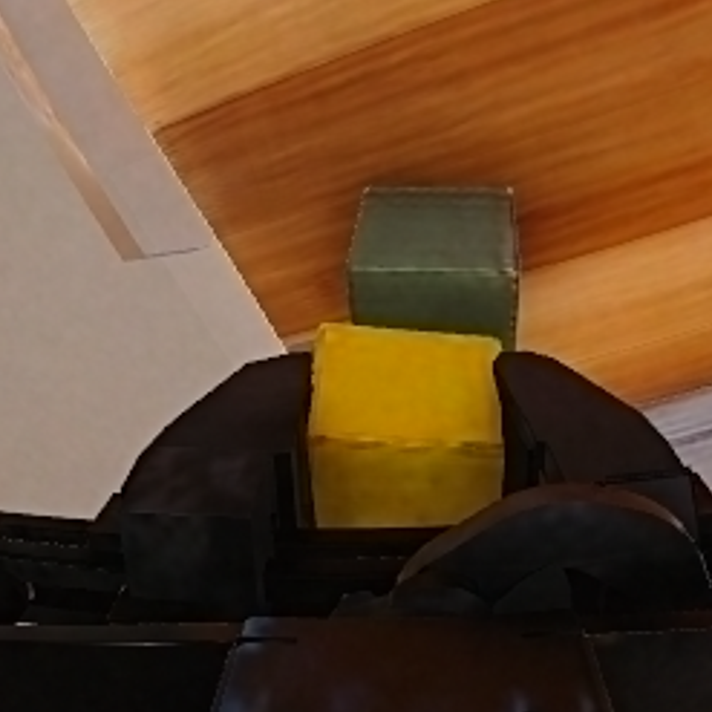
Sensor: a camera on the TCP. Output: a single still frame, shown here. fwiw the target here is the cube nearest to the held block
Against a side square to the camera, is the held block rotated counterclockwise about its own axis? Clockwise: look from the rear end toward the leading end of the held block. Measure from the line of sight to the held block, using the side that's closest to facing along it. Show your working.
Across its leading end, its midline runs from [312, 393] to [485, 407]
Square to the camera, that would run from [312, 403] to [486, 397]
So it's rolled about 8° clockwise
Final answer: No
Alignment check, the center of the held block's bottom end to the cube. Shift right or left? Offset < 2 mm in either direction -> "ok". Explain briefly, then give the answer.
Leading end at [399, 401], cube at [433, 336]
Gap along the axis ≈ 16.0 mm
Pushed straight on, it lands at [406, 338]
Its miss has a component of 25.9 px left
Scale that way ≈ 5.54 px/mm
Offset = 25.9 / 5.54 = 4.7 mm
Final answer: Right
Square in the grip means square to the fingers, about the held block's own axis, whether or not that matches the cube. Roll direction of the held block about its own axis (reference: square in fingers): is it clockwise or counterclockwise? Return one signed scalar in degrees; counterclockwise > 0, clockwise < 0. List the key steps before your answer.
Across its leading end, its midline runs from [312, 393] to [485, 407]
Square in the fingers, that would run from [312, 403] to [486, 396]
So it's rolled about 9° clockwise
Final answer: -9
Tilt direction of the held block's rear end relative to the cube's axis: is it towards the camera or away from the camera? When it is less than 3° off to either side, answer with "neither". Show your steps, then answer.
Leading end at [399, 401]
20 mm back along its center line: [401, 481]
If it were straight, that would be at [387, 496]
The difference has a component of 13.5 px towards the camera
At about 4.13 px/mm, that's 13.5 / 4.13 = 3.3 mm
Its rear end leans asin(3.3 / 20) = 9° that way, so its leading end points away from the camera
Final answer: Towards
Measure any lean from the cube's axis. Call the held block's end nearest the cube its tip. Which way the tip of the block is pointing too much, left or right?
It points too much to the left.
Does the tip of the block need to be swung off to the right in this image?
Yes.
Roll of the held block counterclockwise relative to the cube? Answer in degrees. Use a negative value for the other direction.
-9
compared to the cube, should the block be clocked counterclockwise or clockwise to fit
counterclockwise
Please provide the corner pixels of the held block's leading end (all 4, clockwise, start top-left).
[318, 318], [501, 333], [470, 471], [306, 459]
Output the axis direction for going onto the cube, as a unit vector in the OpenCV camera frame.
[0.17, -0.51, 0.84]
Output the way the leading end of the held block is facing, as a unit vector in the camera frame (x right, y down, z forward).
[0.08, -0.37, 0.93]
